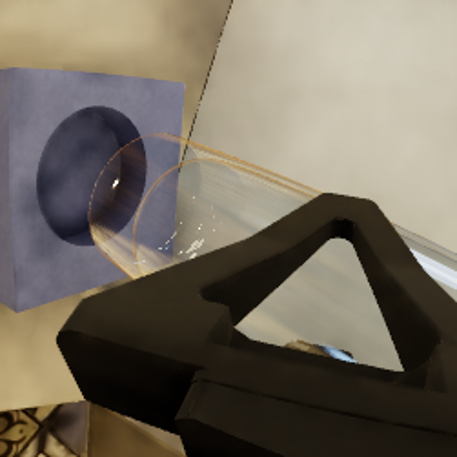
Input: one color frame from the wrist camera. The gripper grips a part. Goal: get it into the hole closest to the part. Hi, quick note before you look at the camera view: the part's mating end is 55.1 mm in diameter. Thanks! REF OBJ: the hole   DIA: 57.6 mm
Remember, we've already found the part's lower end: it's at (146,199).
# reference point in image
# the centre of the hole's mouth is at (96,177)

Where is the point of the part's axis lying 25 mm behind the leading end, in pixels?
(189,224)
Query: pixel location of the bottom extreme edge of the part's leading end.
(123,262)
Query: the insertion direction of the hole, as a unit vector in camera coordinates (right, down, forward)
[-0.80, -0.26, 0.54]
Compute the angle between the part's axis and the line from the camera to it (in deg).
45
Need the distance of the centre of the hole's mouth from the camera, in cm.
18.7 cm
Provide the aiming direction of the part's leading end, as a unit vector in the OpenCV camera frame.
[-0.71, -0.45, 0.55]
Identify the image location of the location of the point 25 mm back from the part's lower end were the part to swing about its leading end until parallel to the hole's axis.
(196,211)
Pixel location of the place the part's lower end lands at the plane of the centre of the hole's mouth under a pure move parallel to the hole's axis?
(110,191)
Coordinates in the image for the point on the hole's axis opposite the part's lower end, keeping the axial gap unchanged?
(132,184)
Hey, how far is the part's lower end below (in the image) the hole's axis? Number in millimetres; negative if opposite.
4.7
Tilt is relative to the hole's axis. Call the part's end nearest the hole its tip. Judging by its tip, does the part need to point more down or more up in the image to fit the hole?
down
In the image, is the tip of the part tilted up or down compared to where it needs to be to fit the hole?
up
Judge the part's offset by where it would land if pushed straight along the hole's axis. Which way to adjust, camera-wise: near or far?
Near.
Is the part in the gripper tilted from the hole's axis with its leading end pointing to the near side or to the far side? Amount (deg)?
3° to the far side
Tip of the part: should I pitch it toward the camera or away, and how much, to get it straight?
Toward, 3°
